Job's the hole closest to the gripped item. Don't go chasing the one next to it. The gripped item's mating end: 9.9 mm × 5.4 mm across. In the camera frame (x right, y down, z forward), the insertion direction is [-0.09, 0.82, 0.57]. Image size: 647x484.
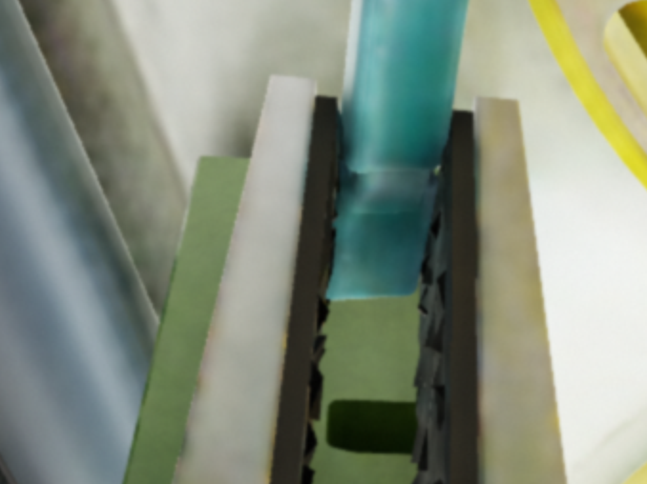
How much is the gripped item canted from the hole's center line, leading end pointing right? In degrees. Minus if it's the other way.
-3.5
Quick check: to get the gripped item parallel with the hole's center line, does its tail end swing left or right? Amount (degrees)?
Left, 3.5 degrees
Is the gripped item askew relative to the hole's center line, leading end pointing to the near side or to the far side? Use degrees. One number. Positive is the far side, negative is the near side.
-0.6
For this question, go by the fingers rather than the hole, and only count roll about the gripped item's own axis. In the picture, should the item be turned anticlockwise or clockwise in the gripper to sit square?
clockwise
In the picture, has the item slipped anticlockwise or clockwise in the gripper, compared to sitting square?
anticlockwise
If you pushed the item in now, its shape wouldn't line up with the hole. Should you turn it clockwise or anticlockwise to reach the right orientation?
Turn it clockwise.
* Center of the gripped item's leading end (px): (364, 286)
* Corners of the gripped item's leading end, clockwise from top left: (312, 271), (407, 268), (417, 300), (319, 305)
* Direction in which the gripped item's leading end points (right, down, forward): [-0.16, 0.82, 0.55]
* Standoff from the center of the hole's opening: 19 mm
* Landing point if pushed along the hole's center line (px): (356, 426)
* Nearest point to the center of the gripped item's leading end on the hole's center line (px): (394, 286)
